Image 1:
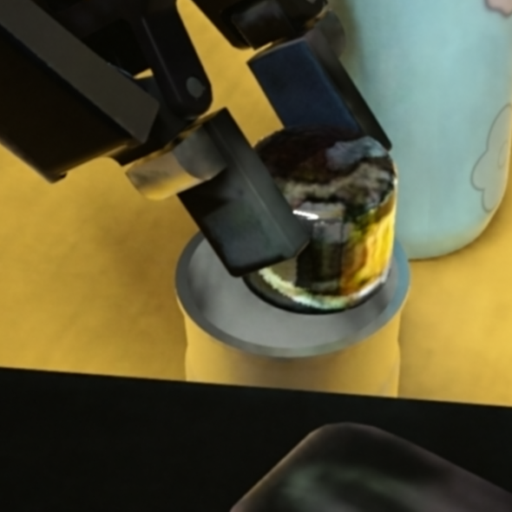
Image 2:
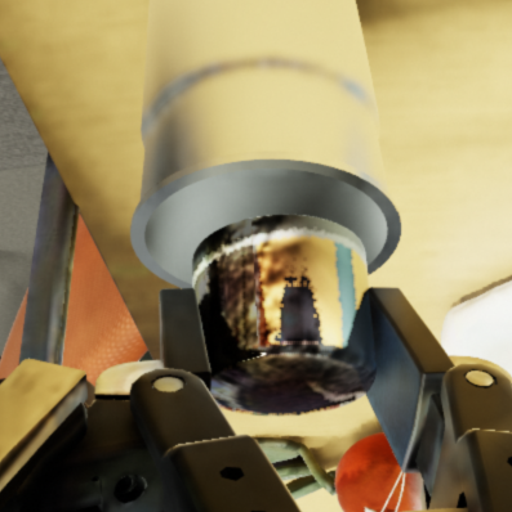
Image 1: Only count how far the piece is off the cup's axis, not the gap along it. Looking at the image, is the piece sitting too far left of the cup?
No
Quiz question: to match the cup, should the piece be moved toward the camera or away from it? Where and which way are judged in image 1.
Toward it
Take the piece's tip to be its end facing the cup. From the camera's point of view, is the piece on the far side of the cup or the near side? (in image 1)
The far side
